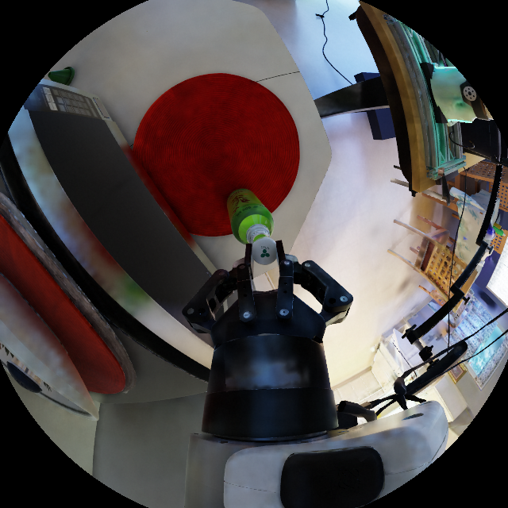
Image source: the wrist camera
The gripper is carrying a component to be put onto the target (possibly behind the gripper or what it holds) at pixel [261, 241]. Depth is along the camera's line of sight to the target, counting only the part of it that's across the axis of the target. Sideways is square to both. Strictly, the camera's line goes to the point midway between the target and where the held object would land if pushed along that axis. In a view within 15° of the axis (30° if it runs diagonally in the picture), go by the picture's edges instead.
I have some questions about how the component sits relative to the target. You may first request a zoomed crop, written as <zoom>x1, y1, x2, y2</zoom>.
<zoom>210, 190, 310, 290</zoom>
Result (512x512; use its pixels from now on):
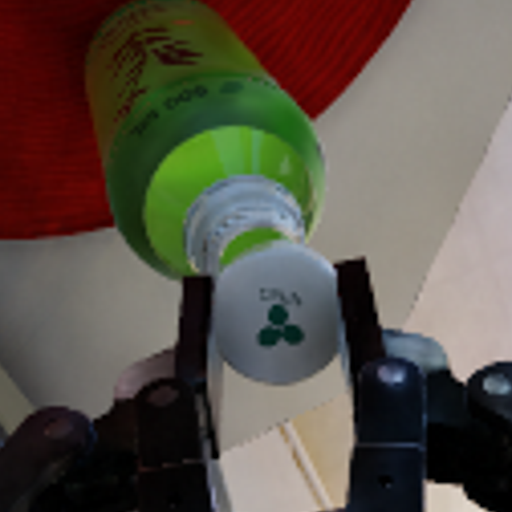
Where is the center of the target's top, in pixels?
(259,267)
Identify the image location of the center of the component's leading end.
(279,305)
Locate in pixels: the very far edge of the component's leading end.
(305,364)
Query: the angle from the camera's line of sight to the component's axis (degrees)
10°
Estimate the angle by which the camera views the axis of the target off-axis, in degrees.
29°
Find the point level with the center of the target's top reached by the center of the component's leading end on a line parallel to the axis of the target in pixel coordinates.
(261,268)
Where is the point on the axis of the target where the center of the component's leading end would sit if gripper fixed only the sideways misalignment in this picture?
(277,304)
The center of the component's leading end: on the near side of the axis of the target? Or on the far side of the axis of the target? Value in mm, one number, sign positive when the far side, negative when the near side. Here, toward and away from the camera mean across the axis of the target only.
0.5
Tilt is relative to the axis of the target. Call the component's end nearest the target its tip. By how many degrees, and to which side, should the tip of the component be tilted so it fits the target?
5° to the left
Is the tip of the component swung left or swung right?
It's swung right.
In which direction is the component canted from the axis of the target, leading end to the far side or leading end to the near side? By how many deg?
far side, 23°
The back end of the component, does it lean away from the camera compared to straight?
No
